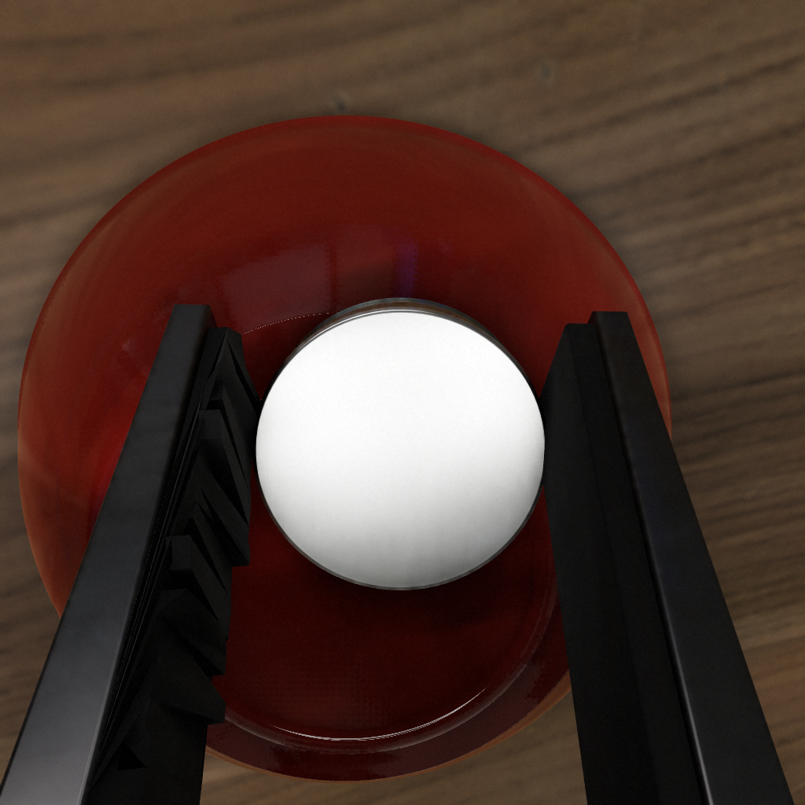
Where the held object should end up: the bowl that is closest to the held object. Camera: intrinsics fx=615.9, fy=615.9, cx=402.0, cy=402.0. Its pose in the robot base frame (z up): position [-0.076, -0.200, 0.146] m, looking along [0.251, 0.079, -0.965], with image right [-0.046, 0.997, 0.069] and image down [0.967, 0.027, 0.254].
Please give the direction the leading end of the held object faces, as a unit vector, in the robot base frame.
[0.02, 0.06, -1.00]
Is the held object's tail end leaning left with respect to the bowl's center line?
Yes
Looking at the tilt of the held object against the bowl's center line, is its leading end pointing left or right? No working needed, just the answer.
Right
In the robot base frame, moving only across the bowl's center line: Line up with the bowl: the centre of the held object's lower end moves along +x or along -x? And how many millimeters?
+x, 27.1 mm
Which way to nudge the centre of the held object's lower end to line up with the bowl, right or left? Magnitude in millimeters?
Left, 8.4 mm
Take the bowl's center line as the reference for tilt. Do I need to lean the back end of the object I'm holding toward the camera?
No.
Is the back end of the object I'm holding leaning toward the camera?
Yes.
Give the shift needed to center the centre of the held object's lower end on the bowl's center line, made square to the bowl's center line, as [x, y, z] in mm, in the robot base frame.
[27.1, -5.7, 0.0]
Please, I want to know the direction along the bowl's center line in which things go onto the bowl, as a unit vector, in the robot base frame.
[0.00, 0.00, -1.00]
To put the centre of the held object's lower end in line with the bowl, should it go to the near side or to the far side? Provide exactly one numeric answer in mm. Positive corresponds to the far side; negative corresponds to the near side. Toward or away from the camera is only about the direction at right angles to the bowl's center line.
26.3
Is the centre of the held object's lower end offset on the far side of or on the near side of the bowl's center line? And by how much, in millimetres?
Near side, 26.3 mm
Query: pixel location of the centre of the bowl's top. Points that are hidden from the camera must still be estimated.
(356, 580)
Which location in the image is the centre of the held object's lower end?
(400, 430)
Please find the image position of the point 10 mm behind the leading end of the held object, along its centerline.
(400, 451)
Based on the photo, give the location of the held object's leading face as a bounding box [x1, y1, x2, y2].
[269, 298, 531, 550]
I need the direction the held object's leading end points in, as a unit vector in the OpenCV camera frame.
[-0.01, -0.23, 0.97]
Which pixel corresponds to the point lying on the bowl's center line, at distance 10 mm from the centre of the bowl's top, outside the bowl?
(356, 616)
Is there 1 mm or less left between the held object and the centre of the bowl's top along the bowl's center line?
No
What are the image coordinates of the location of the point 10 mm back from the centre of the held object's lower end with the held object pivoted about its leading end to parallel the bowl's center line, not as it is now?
(405, 453)
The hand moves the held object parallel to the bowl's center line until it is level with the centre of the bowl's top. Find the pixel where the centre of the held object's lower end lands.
(398, 421)
